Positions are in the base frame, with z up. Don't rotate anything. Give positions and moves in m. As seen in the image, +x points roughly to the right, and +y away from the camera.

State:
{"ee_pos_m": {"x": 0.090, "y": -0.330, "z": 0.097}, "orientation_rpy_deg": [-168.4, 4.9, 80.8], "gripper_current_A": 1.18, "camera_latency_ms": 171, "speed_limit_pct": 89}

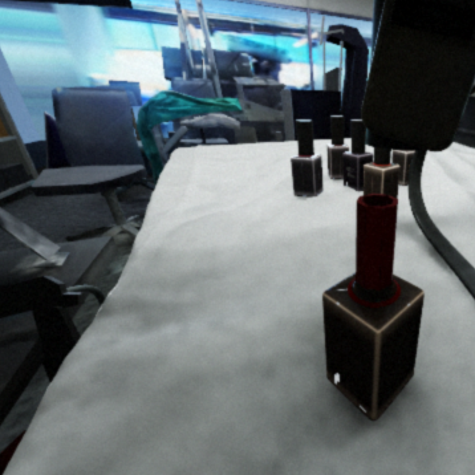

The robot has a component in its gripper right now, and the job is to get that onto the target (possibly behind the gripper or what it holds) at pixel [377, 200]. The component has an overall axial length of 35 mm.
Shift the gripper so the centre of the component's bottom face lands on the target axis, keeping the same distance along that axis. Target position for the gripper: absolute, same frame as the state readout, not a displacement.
{"x": 0.086, "y": -0.334, "z": 0.097}

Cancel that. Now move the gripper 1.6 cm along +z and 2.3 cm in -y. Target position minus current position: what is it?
{"x": 0.000, "y": -0.023, "z": 0.016}
